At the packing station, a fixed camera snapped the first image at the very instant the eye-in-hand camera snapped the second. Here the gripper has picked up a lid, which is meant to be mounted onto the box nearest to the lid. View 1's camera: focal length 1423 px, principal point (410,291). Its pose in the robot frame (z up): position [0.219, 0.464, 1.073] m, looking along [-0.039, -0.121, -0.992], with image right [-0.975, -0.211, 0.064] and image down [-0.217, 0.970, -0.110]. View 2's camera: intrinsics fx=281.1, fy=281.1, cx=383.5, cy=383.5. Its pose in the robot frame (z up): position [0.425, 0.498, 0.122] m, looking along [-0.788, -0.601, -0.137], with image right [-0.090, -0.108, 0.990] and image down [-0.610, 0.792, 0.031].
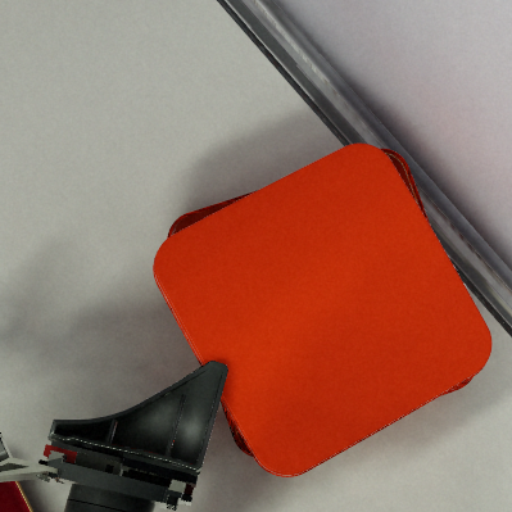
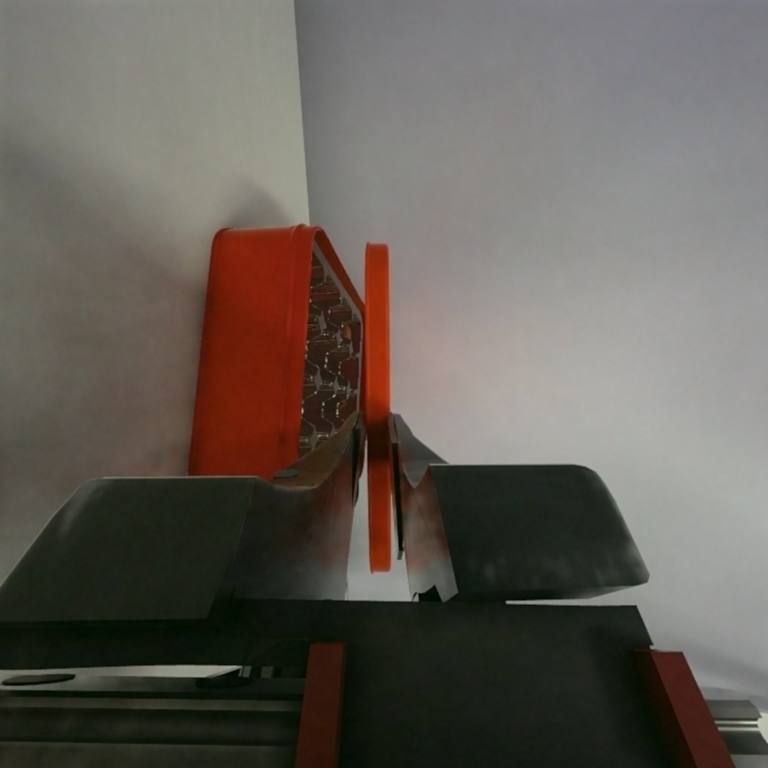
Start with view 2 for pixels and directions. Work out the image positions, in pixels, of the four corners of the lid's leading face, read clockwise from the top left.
(363,220), (377,304), (378,465), (368,601)
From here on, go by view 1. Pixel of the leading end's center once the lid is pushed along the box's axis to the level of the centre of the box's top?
(324,310)
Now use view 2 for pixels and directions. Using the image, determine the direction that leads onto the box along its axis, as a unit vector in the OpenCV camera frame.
[-0.99, -0.03, 0.14]
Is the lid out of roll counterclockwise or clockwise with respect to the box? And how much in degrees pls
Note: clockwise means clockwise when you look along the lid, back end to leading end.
counterclockwise, 10 degrees
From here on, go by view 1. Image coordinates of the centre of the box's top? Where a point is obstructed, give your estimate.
(322,299)
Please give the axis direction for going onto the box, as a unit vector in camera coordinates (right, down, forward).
[-0.06, 0.11, 0.99]
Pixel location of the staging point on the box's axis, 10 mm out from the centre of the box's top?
(322,298)
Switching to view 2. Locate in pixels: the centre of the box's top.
(347,387)
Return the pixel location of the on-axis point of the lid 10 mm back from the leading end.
(386,396)
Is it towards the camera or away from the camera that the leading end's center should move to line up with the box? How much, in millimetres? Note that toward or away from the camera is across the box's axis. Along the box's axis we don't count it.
away, 2 mm
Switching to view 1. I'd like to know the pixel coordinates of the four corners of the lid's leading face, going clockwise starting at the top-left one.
(137,254), (373,132), (505,358), (272,492)
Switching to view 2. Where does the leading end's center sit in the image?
(374,397)
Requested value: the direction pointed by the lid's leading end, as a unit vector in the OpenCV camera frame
[-1.00, 0.01, 0.01]
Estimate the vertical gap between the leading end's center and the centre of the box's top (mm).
24 mm
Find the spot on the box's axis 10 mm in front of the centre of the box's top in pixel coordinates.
(359,387)
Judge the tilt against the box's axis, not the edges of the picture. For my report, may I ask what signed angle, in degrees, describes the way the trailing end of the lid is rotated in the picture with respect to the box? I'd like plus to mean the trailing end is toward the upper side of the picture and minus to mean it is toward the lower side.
+2°
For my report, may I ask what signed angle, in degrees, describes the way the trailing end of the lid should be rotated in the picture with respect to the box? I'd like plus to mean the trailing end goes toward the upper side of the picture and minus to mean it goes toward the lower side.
-2°
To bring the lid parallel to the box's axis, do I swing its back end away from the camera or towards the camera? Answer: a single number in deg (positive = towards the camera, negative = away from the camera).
7
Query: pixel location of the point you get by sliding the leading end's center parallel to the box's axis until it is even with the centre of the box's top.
(346,395)
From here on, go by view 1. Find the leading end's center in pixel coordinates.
(324,307)
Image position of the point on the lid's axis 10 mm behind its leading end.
(325,304)
